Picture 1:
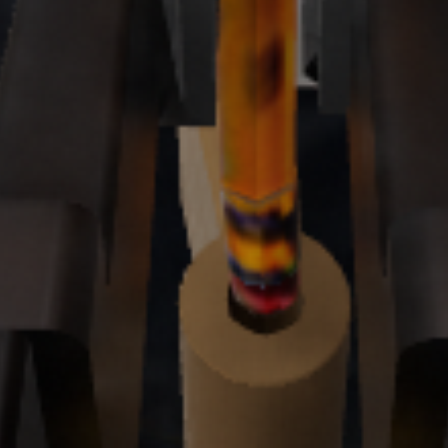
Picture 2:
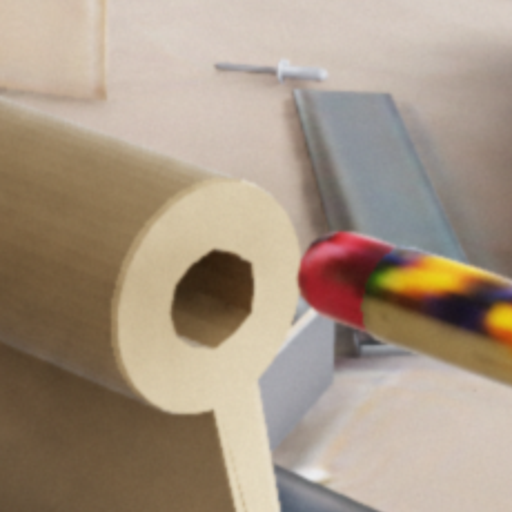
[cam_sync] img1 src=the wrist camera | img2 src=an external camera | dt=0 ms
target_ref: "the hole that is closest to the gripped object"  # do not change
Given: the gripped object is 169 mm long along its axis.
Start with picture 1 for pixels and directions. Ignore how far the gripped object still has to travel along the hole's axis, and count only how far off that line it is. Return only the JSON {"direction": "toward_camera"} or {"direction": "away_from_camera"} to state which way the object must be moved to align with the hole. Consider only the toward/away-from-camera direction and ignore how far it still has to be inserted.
{"direction": "away_from_camera"}
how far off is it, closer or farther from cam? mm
closer, 6.3 mm
